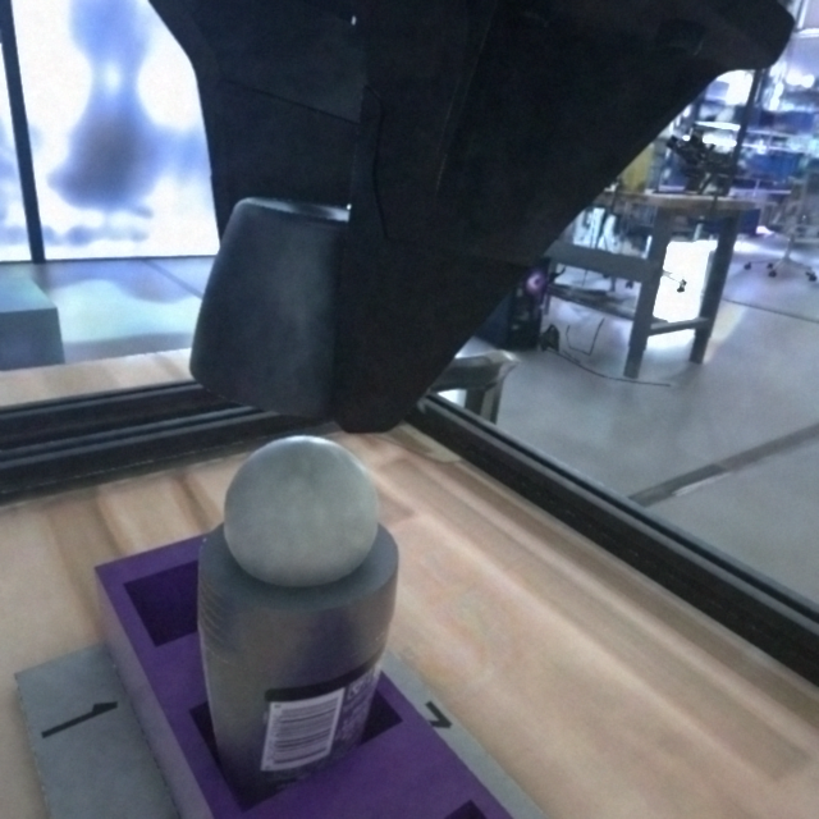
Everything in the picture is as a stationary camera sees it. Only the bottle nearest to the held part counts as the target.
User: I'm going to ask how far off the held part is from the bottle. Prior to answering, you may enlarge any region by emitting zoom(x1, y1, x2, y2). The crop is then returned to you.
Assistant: zoom(60, 170, 440, 550)
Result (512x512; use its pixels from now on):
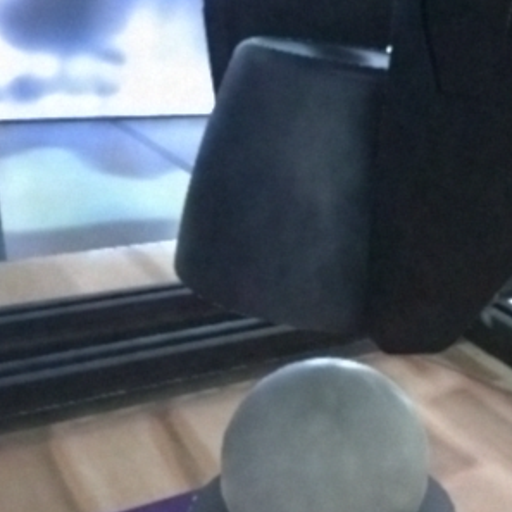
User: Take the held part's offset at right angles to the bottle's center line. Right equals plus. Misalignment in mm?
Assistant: 1 mm
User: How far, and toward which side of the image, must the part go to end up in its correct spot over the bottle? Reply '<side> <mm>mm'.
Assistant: left 1mm
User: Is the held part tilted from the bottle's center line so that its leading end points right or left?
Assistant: Left
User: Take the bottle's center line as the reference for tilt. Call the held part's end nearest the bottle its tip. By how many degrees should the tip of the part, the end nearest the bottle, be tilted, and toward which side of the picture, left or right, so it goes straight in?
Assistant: 5.0° to the right
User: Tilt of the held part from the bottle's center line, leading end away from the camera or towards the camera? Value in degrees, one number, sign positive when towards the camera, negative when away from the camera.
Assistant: +1.5
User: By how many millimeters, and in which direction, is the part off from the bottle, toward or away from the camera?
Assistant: 3 mm toward the camera
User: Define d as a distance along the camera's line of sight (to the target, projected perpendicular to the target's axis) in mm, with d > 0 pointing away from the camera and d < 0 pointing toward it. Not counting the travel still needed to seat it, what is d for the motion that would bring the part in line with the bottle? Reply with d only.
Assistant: 3
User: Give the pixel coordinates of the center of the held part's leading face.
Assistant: [336, 275]
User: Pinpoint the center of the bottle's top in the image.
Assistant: [327, 369]
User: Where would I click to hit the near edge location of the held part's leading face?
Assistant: [336, 335]
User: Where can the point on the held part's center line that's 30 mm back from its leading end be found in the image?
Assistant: [359, 64]
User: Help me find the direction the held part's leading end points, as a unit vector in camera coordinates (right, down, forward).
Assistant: [-0.16, 0.92, 0.35]
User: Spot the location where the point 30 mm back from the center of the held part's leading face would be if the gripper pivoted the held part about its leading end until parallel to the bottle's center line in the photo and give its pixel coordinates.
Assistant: [339, 63]
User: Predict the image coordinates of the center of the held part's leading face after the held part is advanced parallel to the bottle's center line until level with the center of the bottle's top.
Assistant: [334, 377]
